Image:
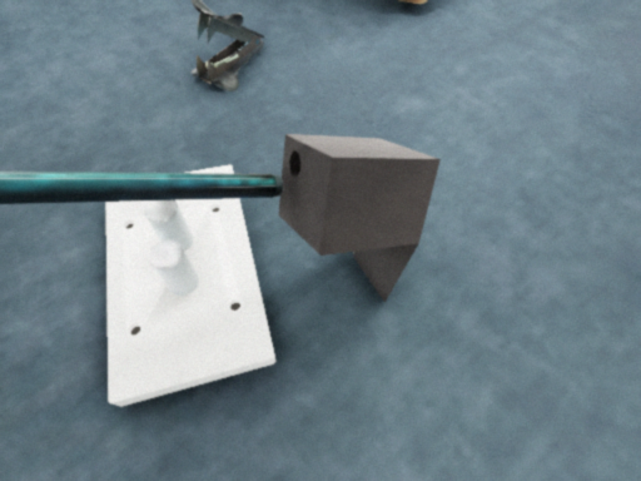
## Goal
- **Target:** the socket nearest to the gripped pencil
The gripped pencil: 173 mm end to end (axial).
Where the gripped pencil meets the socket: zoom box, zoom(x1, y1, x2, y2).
zoom(180, 110, 340, 270)
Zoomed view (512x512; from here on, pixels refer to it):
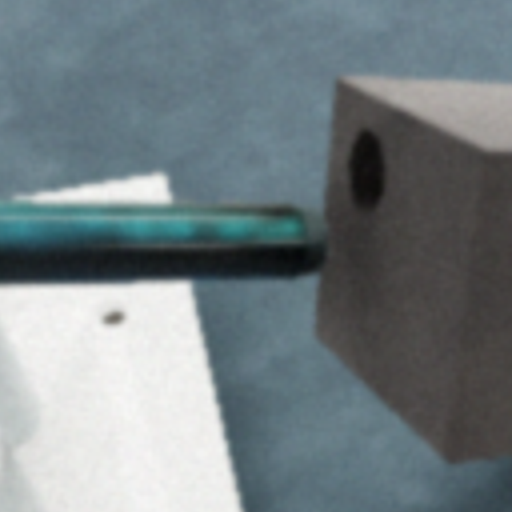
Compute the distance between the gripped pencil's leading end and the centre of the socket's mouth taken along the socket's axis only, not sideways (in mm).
3.1 mm
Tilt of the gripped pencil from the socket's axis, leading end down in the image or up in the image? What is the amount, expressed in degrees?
Down, 1 degree
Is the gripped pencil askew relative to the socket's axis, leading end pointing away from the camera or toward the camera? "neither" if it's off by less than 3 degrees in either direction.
neither
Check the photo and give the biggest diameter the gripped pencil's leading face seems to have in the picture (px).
68 px
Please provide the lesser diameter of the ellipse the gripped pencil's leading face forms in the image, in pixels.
27 px
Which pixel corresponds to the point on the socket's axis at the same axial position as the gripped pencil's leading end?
(336, 172)
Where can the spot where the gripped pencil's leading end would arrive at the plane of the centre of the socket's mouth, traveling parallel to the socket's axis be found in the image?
(349, 240)
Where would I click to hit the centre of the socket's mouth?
(366, 172)
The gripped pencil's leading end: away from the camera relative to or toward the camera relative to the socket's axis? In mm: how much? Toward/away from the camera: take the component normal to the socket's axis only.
Away, 4.2 mm
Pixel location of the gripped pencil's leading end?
(320, 241)
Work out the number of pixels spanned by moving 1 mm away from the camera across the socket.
4.5
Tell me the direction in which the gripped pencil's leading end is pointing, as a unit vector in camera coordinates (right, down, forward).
[0.87, -0.08, 0.49]
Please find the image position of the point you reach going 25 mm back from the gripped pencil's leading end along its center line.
(54, 243)
